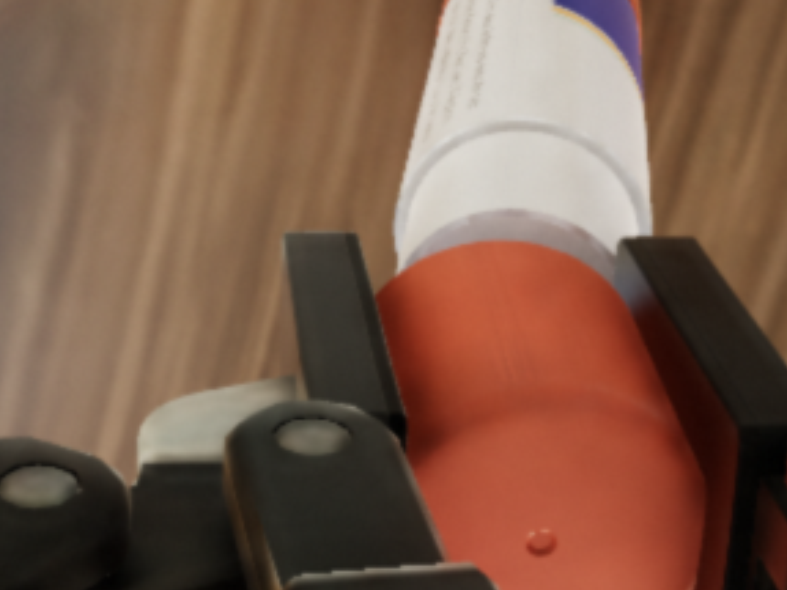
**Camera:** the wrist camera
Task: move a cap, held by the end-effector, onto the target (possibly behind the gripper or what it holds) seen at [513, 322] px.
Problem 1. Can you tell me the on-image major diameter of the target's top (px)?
254 px
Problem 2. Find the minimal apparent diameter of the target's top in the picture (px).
220 px
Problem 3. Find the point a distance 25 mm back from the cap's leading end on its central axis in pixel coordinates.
(539, 537)
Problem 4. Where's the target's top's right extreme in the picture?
(641, 336)
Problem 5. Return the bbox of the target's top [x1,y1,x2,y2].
[388, 209, 641, 429]
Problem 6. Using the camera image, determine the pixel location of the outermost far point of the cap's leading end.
(480, 501)
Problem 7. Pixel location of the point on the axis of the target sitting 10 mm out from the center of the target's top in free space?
(509, 374)
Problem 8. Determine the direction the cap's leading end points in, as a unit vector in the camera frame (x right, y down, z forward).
[0.02, -0.37, 0.93]
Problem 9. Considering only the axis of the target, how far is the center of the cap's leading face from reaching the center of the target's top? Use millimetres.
8 mm
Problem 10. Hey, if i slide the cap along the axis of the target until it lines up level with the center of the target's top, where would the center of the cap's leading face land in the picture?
(495, 331)
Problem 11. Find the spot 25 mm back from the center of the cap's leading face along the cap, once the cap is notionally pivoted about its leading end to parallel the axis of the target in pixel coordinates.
(476, 532)
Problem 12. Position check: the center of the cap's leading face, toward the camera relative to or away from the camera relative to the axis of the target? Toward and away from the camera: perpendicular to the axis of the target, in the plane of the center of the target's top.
Away
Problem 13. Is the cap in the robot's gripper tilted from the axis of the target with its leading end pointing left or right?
Left
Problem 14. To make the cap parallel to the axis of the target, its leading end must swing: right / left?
Right
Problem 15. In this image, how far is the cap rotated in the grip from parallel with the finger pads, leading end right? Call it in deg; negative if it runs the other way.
+1
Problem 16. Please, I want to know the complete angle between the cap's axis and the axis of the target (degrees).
11 degrees
